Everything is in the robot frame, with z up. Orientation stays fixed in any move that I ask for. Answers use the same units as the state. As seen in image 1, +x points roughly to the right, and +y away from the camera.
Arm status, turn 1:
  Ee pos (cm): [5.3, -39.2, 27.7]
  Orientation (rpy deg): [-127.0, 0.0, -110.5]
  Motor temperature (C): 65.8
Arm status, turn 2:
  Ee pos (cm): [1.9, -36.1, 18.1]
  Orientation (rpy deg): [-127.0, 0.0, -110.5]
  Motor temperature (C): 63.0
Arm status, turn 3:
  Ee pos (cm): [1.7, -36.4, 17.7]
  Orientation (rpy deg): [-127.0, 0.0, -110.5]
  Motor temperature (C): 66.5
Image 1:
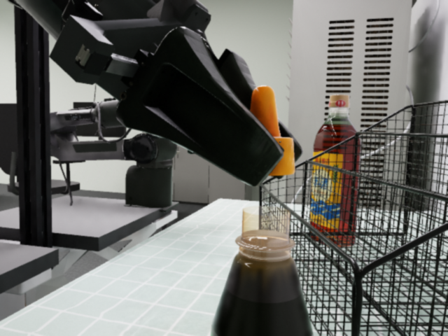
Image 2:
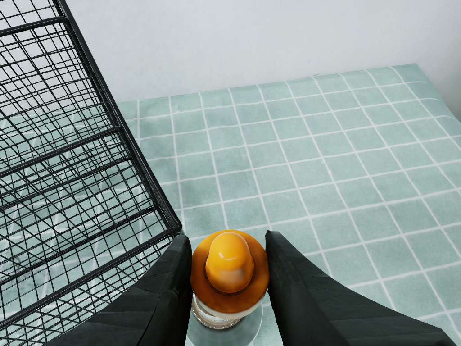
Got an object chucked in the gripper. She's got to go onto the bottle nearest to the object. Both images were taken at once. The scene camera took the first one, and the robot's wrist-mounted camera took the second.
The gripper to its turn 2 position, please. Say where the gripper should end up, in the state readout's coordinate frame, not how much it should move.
[1.9, -36.1, 18.1]
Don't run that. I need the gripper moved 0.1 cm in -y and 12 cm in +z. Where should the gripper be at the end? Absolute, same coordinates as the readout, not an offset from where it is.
[1.7, -36.5, 29.7]
